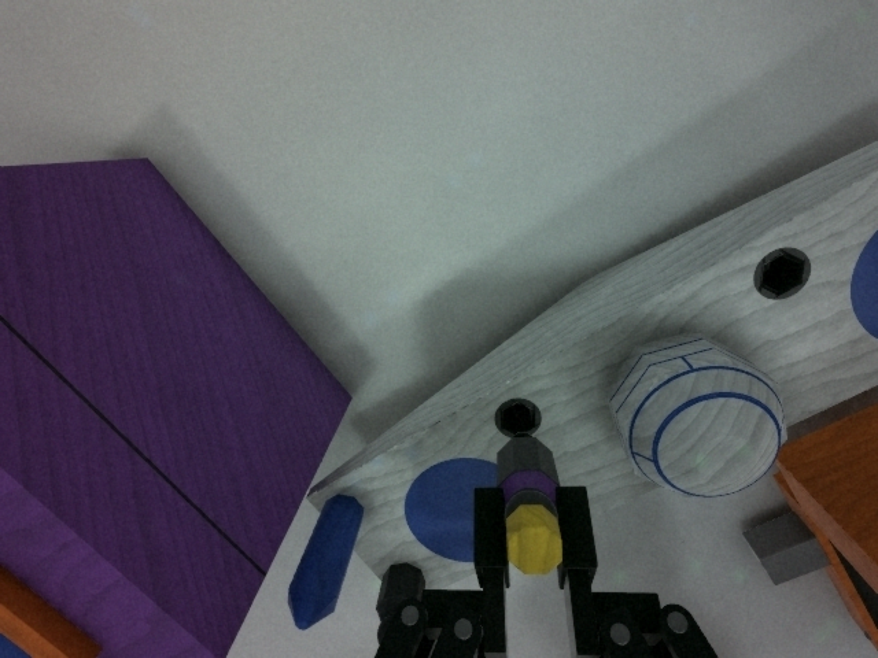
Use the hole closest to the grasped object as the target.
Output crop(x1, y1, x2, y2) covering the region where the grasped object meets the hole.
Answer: crop(450, 370, 610, 530)
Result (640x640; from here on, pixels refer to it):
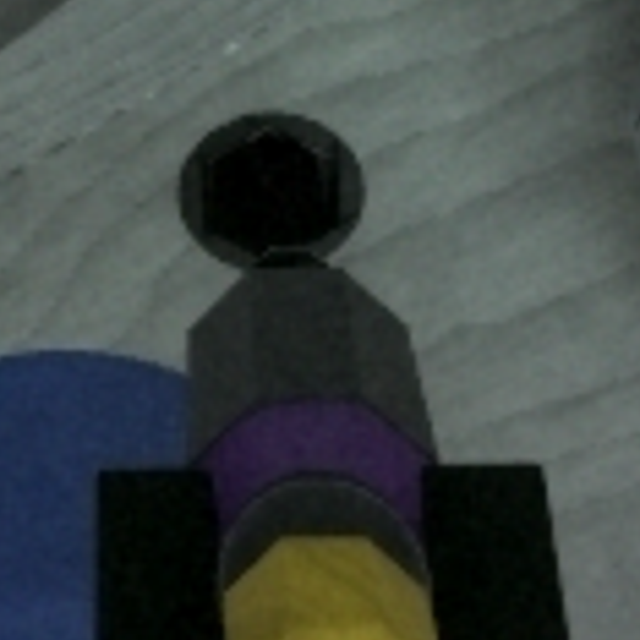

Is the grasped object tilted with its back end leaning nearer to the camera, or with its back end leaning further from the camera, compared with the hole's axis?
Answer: nearer

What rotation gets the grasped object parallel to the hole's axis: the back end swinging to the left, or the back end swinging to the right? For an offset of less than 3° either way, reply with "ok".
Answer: ok

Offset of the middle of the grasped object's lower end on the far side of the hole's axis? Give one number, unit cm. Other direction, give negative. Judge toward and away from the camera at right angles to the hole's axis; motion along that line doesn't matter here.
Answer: 0.2
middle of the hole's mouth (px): x=270, y=193
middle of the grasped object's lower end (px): x=289, y=284
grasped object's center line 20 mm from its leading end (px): x=303, y=412
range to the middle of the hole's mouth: 15.6 cm
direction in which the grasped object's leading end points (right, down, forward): [0.12, -0.18, 0.98]

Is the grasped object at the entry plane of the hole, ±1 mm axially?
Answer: no
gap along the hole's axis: 0.9 cm
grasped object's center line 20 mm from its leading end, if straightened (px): x=315, y=463
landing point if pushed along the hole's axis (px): x=280, y=218
